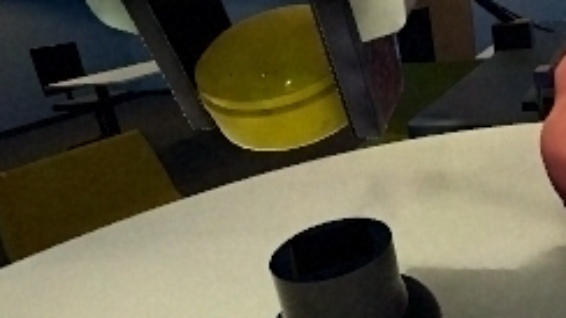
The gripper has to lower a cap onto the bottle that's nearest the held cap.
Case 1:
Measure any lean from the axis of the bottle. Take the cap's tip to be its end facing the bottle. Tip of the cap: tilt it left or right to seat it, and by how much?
Left by 8°

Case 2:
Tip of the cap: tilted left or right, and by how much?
Right by 8°

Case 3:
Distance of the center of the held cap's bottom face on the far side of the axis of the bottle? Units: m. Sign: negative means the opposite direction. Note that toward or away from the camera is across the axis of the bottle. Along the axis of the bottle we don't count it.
0.0096

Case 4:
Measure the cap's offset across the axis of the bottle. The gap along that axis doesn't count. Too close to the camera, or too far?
Too far.

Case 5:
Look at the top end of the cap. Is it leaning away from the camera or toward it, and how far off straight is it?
Toward the camera, 24 degrees

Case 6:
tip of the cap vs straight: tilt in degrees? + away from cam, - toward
+24°

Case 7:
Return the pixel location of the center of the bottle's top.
(331, 246)

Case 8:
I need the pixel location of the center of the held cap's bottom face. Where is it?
(297, 94)

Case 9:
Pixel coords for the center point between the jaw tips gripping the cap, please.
(301, 109)

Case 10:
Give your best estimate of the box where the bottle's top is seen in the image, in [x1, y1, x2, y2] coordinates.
[268, 216, 391, 282]

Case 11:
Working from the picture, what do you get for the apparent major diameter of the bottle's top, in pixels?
128

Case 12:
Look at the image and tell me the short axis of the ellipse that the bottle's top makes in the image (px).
56

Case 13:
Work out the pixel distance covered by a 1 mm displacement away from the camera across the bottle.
1.8

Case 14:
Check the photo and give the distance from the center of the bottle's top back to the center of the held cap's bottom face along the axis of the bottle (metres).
0.0392

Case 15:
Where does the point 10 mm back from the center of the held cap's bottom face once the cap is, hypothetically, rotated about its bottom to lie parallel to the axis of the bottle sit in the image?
(288, 55)

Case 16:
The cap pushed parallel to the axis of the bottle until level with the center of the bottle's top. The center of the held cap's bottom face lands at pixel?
(329, 230)

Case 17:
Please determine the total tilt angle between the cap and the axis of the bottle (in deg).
26
